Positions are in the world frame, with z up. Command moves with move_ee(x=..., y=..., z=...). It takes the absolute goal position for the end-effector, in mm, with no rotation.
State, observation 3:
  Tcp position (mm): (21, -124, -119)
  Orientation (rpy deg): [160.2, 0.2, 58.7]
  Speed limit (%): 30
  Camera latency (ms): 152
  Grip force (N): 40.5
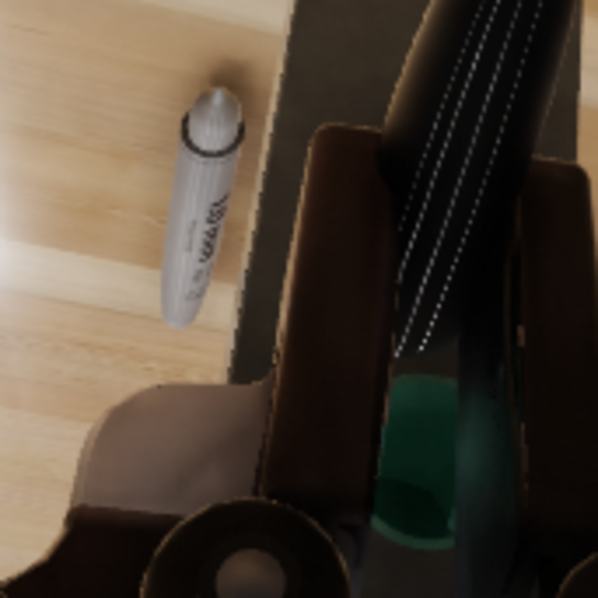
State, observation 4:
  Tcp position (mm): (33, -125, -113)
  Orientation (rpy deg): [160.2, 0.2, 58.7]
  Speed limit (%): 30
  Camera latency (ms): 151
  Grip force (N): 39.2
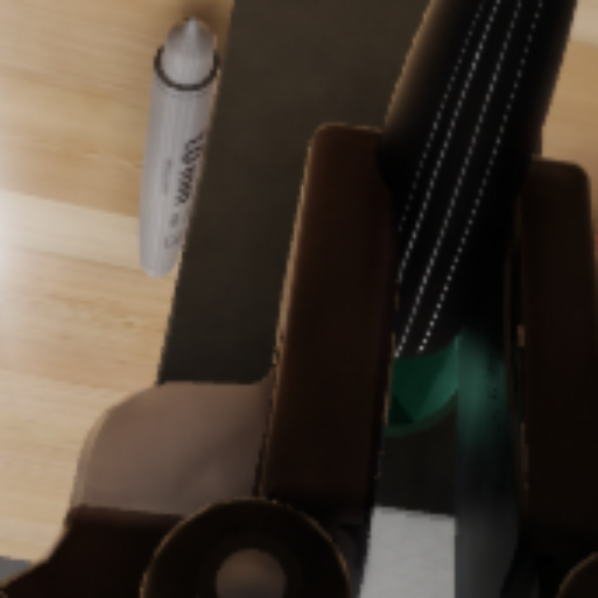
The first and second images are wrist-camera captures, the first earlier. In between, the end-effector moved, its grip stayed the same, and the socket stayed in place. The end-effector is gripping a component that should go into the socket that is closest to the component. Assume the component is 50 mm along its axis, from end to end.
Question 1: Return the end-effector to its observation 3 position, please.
move_ee(x=21, y=-124, z=-119)
